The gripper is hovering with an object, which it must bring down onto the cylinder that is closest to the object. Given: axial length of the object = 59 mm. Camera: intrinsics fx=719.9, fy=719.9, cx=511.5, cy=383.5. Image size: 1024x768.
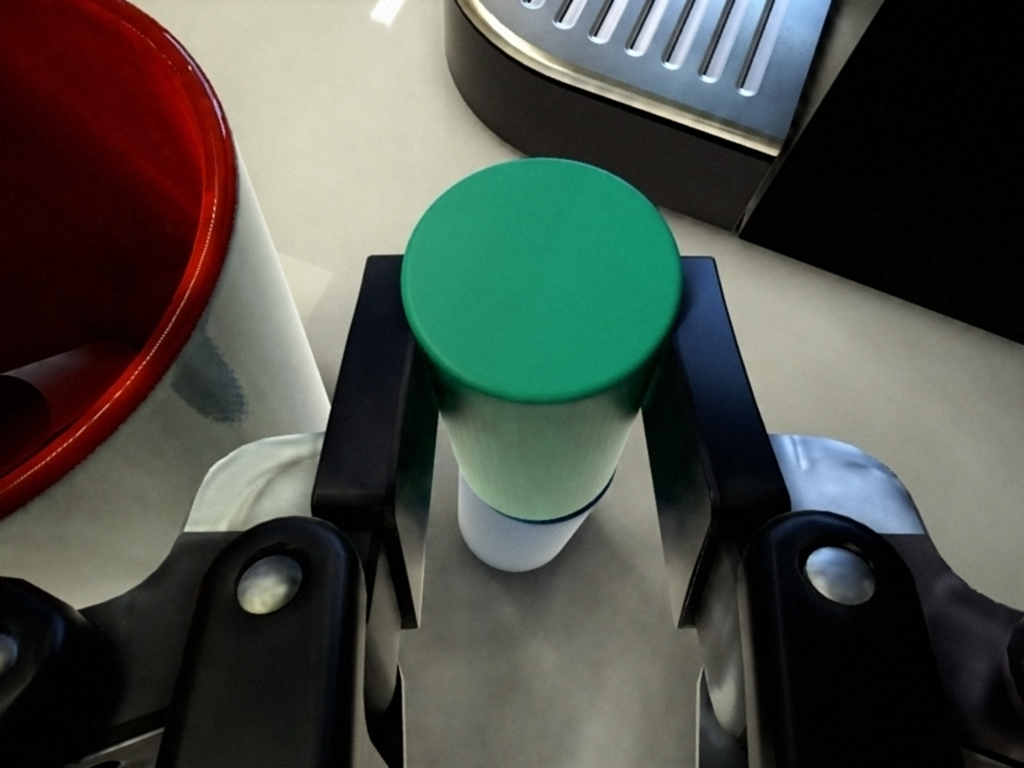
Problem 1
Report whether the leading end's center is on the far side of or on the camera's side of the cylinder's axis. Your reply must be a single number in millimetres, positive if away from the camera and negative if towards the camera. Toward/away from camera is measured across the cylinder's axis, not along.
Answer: -0.5
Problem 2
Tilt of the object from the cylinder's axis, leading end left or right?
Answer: Right
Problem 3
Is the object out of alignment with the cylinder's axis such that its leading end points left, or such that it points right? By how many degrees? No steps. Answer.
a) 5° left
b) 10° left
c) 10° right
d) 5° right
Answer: d
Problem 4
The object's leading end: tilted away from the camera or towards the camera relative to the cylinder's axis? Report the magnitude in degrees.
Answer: 2° away
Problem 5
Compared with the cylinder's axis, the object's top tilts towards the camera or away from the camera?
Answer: Towards
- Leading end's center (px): (537, 439)
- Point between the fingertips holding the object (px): (538, 310)
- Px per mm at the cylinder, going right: 5.5
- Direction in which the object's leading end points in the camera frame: [0.03, 0.37, 0.93]
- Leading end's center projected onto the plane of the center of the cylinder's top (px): (535, 445)
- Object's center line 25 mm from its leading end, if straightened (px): (553, 386)
